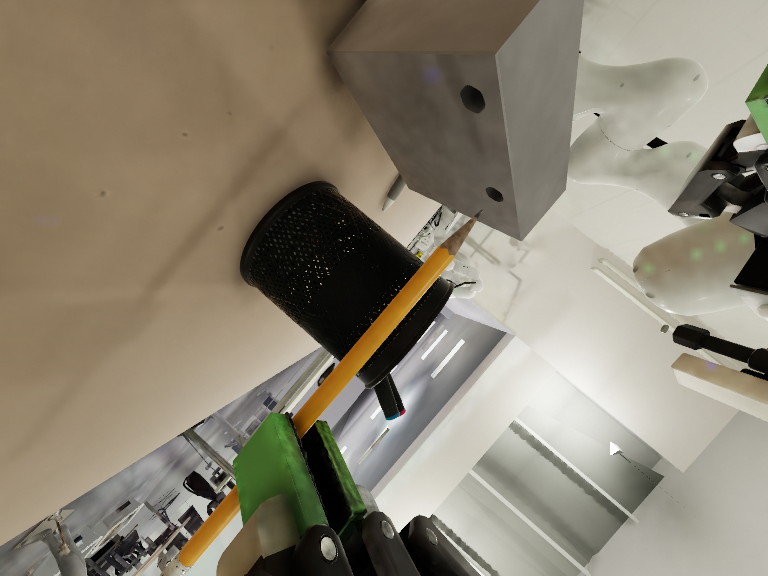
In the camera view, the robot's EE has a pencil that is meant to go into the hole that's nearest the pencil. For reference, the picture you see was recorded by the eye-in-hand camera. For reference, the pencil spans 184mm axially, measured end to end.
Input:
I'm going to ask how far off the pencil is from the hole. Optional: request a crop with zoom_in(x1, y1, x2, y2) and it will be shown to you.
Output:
zoom_in(400, 160, 530, 290)
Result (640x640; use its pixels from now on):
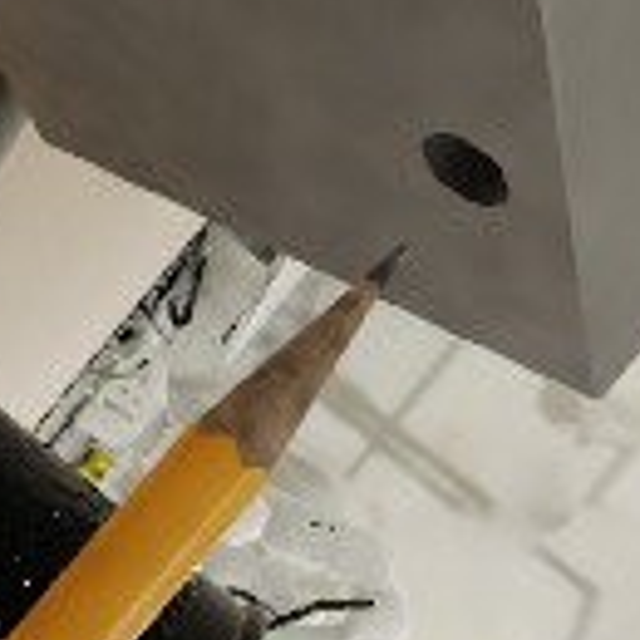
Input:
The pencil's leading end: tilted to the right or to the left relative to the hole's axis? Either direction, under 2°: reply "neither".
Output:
neither
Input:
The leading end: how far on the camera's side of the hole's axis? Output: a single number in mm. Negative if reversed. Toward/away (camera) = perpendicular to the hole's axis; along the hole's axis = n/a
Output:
3
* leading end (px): [404, 246]
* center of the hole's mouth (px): [464, 170]
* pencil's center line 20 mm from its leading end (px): [226, 456]
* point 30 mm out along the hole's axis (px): [204, 478]
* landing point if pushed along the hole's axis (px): [478, 158]
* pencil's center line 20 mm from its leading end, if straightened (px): [226, 457]
